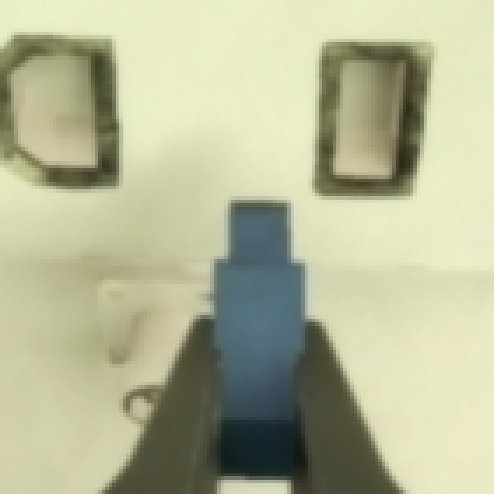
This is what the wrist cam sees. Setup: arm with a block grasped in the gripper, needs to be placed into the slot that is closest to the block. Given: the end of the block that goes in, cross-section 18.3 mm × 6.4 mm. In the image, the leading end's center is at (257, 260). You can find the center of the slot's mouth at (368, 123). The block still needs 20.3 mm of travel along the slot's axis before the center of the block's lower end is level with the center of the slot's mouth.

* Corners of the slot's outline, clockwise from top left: (341, 58), (408, 60), (394, 184), (331, 182)
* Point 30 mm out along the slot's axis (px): (376, 316)
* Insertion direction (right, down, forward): [0.07, -0.71, 0.70]
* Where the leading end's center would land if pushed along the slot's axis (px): (261, 135)
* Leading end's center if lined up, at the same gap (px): (373, 249)

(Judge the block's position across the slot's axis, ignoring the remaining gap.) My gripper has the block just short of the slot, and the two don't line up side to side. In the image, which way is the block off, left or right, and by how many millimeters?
Left, 12.6 mm

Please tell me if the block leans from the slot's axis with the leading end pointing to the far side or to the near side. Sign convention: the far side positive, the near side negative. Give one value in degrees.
0

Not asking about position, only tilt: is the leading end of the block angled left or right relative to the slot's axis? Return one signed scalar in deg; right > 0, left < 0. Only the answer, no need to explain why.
-1

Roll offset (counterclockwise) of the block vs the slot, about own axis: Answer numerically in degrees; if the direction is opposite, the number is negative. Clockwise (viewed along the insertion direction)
0

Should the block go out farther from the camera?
No

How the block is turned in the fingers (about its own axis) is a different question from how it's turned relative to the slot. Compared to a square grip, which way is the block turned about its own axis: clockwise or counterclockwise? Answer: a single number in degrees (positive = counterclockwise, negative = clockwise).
0
